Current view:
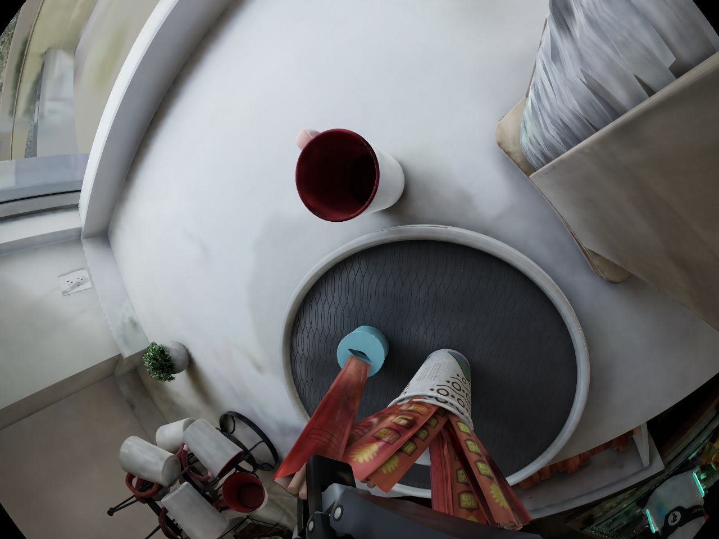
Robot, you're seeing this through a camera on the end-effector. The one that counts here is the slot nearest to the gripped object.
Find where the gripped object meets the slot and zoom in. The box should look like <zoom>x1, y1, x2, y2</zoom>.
<zoom>320, 310, 420, 410</zoom>
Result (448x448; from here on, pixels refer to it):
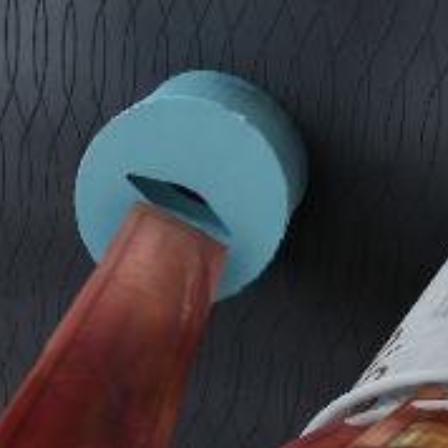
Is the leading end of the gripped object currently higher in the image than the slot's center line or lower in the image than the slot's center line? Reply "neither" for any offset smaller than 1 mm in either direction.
lower
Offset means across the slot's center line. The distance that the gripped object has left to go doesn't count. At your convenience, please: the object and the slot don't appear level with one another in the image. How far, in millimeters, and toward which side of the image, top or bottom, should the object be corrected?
Toward the top, 5 mm
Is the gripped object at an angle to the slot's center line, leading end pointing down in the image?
no
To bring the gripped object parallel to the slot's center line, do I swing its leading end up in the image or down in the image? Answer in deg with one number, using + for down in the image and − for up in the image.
5
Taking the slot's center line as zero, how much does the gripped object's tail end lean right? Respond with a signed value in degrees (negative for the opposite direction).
1
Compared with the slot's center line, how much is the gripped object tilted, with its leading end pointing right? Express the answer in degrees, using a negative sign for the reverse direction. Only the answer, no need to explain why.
-1
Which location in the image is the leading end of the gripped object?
[182, 222]
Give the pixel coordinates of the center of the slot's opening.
[180, 203]
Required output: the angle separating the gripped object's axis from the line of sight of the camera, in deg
17°
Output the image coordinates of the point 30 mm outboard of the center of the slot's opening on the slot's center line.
[161, 226]
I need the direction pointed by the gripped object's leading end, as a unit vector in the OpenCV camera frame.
[0.12, 0.03, 0.99]
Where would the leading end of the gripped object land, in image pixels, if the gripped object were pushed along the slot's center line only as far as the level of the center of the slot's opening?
[183, 221]
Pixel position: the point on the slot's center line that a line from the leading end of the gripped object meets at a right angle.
[179, 204]
